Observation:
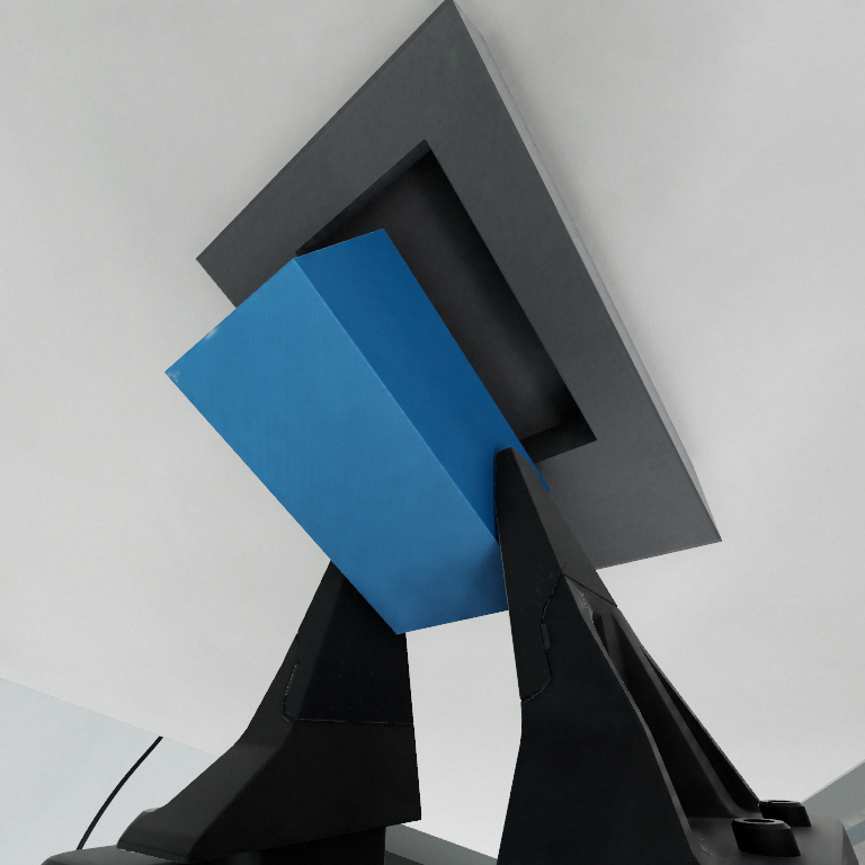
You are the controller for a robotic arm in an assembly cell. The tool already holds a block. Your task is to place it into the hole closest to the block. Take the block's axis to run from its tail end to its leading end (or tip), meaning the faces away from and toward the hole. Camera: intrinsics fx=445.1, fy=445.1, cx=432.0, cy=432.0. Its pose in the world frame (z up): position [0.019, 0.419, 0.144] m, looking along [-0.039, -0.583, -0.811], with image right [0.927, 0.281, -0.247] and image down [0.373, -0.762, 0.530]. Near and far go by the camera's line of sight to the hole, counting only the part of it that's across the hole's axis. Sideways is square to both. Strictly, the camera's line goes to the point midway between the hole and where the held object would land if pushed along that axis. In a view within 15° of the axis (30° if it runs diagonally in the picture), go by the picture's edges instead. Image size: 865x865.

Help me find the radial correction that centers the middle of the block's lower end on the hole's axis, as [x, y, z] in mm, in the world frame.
[4.1, 17.9, 0.0]
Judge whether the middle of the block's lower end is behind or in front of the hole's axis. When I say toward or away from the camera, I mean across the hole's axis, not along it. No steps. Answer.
behind
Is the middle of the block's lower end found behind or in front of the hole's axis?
behind
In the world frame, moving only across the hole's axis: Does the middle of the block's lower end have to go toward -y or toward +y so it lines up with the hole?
+y
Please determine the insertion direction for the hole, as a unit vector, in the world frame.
[0.00, 0.00, -1.00]
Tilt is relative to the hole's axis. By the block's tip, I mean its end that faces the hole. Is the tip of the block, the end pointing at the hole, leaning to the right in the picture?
Yes
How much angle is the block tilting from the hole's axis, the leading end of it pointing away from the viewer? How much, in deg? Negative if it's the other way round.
1.5
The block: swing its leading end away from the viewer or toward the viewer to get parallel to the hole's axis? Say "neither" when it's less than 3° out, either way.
neither
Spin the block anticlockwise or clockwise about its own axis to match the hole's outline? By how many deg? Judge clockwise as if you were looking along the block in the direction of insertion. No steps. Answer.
0.4° clockwise
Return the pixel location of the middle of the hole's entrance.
[450, 349]
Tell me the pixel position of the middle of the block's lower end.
[415, 403]
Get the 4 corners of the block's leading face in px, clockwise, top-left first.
[275, 315], [383, 227], [549, 488], [437, 527]
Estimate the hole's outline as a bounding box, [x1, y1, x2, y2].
[294, 138, 597, 488]
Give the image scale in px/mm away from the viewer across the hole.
3.6
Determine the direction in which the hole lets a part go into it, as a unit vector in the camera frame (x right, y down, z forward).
[0.25, -0.53, 0.81]
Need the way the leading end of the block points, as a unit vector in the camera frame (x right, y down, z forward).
[0.26, -0.50, 0.83]
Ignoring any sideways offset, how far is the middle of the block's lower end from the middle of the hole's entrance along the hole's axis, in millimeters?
2.8 mm
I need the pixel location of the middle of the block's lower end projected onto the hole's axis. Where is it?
[448, 353]
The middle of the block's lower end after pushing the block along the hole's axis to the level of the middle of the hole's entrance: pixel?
[417, 398]
